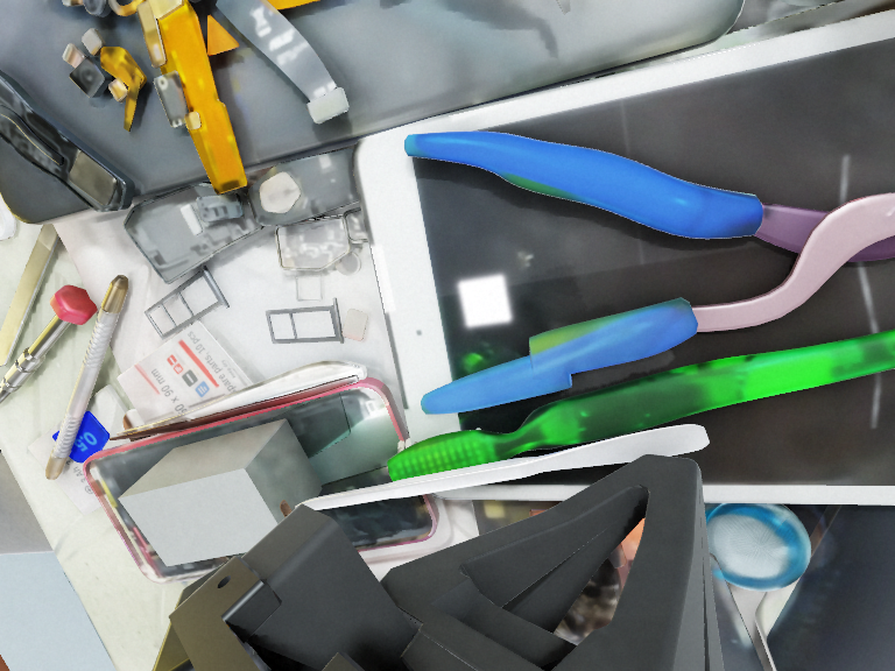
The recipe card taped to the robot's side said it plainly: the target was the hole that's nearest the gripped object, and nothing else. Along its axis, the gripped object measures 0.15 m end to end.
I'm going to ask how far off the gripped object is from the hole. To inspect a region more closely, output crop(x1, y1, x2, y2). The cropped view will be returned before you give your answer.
crop(260, 450, 380, 570)
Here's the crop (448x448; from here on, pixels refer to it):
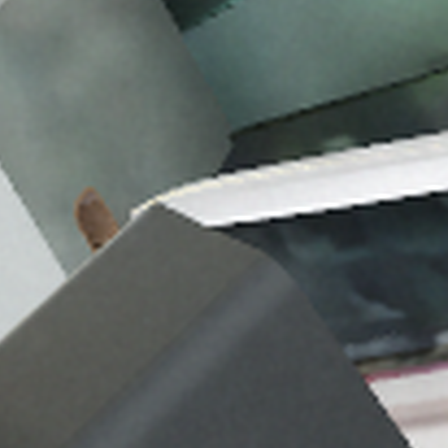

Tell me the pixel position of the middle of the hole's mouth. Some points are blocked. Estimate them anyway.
(98, 226)

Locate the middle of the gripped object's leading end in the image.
(131, 216)

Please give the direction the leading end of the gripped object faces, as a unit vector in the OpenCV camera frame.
[-0.84, 0.28, 0.46]

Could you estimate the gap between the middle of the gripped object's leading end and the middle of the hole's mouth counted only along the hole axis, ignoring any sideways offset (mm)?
2.1

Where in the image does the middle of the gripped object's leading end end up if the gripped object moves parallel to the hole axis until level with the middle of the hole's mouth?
(115, 220)

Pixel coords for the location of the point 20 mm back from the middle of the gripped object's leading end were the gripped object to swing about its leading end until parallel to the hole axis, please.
(294, 183)

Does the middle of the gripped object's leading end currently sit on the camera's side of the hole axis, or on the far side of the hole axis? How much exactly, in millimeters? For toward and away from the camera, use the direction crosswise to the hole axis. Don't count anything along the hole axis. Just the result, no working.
2.8 mm to the far side

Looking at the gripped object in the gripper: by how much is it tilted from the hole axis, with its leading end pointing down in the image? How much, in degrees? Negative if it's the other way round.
-1

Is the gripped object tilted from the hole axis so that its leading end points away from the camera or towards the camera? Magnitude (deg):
11° away

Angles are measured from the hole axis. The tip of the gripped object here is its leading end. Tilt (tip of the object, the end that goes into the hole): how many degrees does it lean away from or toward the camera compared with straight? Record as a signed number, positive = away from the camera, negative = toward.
11°
